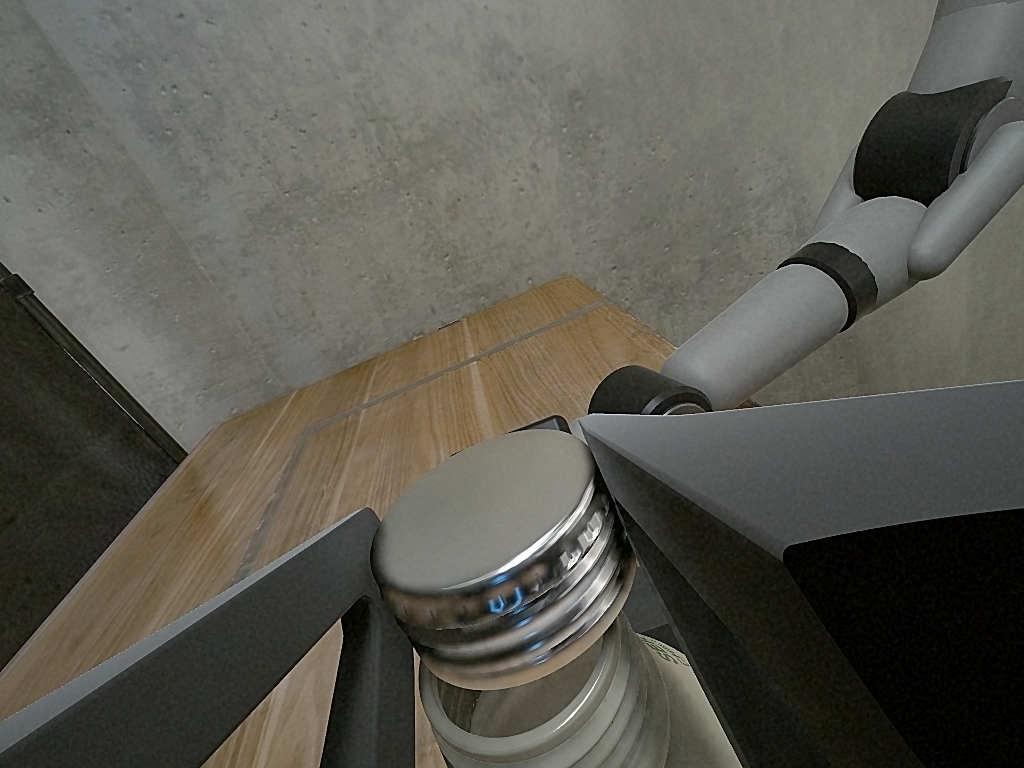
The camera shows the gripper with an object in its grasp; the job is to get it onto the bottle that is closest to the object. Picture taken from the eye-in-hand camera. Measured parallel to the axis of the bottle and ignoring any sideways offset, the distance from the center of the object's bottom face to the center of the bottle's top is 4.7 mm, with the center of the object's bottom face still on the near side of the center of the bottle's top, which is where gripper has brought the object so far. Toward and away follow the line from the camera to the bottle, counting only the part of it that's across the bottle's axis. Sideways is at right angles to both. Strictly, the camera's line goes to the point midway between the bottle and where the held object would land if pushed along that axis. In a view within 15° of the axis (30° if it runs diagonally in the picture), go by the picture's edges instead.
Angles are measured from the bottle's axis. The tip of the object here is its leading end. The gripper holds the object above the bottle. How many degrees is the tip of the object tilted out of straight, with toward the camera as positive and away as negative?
+5°
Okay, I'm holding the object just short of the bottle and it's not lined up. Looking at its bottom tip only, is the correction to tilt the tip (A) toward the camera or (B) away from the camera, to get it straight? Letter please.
B
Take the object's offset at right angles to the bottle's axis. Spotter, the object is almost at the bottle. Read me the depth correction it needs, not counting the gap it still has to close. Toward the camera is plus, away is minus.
+4.7 mm
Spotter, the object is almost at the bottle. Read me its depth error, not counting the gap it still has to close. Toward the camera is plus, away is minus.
-4.7 mm
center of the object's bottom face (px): (520, 575)
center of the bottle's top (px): (512, 633)
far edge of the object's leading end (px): (487, 521)
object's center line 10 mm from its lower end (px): (496, 529)
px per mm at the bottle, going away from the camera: 5.2
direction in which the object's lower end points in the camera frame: [0.39, 0.86, 0.33]
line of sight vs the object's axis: 51°
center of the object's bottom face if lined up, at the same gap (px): (501, 614)
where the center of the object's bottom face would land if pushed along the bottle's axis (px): (530, 594)
